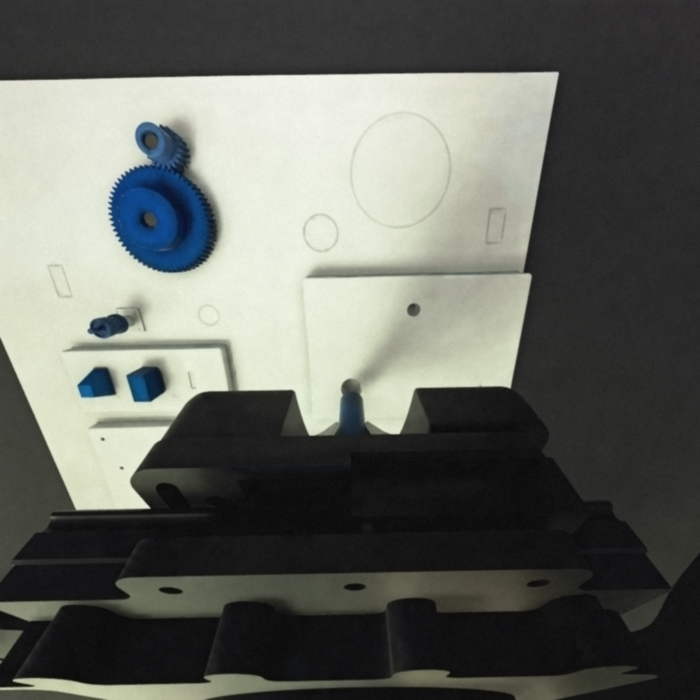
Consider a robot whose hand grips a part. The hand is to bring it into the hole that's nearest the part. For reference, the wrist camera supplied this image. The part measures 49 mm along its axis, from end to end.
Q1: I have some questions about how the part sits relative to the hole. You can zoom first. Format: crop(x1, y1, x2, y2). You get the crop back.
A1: crop(300, 360, 400, 460)
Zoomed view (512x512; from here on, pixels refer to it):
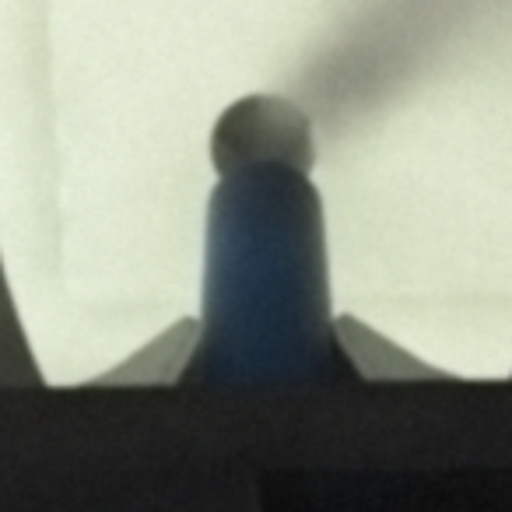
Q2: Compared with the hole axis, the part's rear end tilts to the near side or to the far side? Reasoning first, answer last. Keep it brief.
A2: Leading end at [264, 210]
30 mm back along its center line: [266, 345]
If it were straight, that would be at [268, 339]
The difference has a component of 6.0 px to the far side
At about 7.5 px/mm, that's 6.0 / 7.5 = 0.8 mm
Its rear end leans asin(0.8 / 30) = 2° that way, so its leading end points to the near side
Answer: Far side
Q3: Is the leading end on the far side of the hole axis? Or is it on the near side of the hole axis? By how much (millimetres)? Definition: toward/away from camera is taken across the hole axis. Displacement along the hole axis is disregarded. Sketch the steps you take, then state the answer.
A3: Leading end at [264, 210], hole at [262, 147]
Gap along the axis ≈ 15.2 mm
Pushed straight in, it lands at [263, 158]
Its miss has a component of 11.6 px to the far side
Scale that way ≈ 6.19 px/mm
Offset = 11.6 / 6.19 = 1.9 mm
Answer: 1.9 mm to the far side
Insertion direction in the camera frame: [-0.01, -0.31, 0.95]
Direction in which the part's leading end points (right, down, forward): [0.00, -0.34, 0.94]
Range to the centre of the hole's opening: 20.2 cm
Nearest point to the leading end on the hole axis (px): [263, 197]
